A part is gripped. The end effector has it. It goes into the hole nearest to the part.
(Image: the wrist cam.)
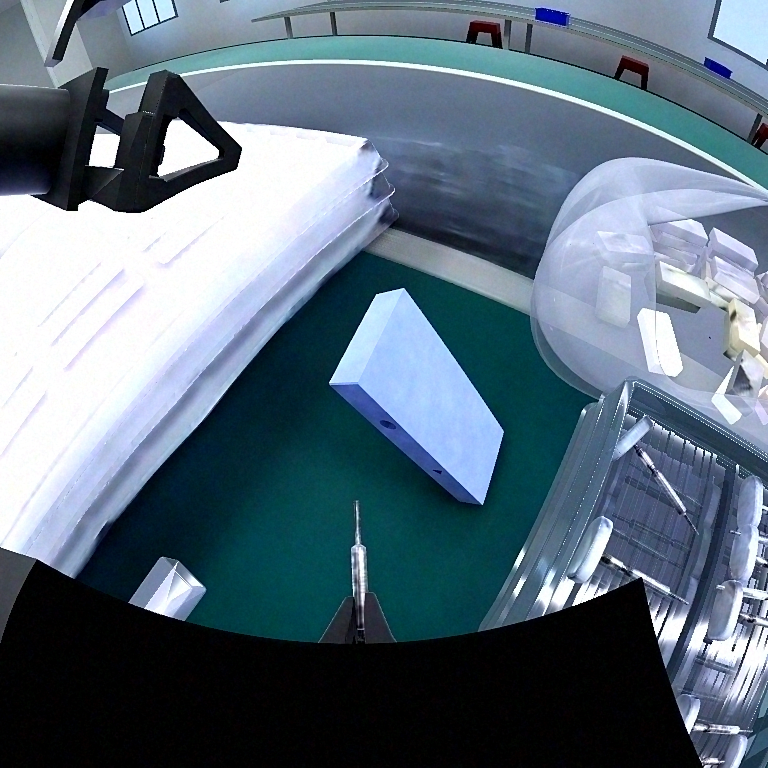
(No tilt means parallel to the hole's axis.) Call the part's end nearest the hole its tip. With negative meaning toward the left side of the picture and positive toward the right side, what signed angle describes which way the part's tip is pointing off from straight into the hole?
-25°

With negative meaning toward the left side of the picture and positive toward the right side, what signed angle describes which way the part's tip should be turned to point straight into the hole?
+25°
